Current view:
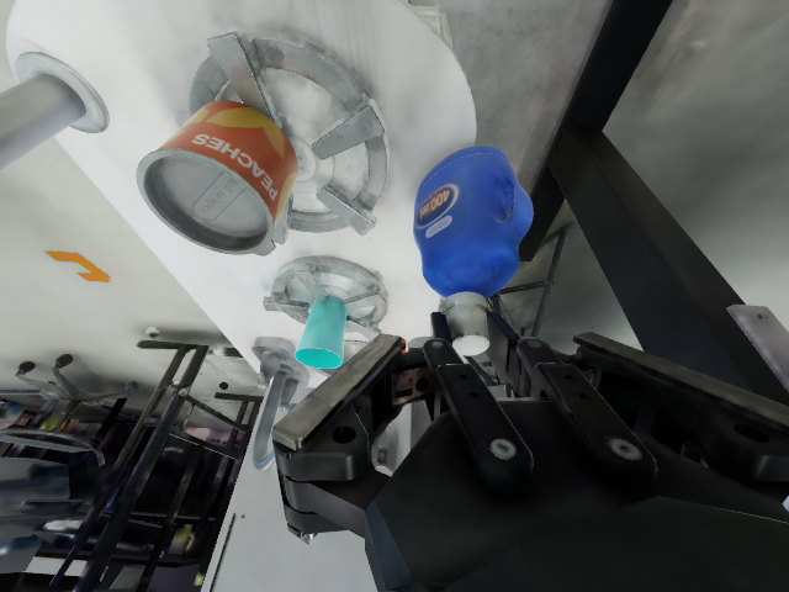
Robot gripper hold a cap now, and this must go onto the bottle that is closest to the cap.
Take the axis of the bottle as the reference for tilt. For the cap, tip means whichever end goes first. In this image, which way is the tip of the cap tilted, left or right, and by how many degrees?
Left, 2.9 degrees

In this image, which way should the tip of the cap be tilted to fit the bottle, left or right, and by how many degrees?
Right, 2.9 degrees

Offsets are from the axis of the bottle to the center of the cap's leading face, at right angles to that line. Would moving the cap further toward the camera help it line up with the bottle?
Yes

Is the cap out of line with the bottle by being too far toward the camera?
No

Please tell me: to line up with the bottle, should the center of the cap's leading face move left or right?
Right

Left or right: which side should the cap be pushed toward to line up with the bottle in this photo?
right
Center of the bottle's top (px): (476, 293)
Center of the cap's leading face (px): (463, 306)
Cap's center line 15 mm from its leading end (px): (467, 329)
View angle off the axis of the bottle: 52.8 degrees
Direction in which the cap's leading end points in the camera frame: [0.03, -0.75, 0.66]
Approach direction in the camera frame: [0.06, -0.80, 0.60]
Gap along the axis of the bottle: 4.2 mm
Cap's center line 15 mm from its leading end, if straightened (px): (465, 330)
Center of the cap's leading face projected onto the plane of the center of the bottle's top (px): (462, 300)
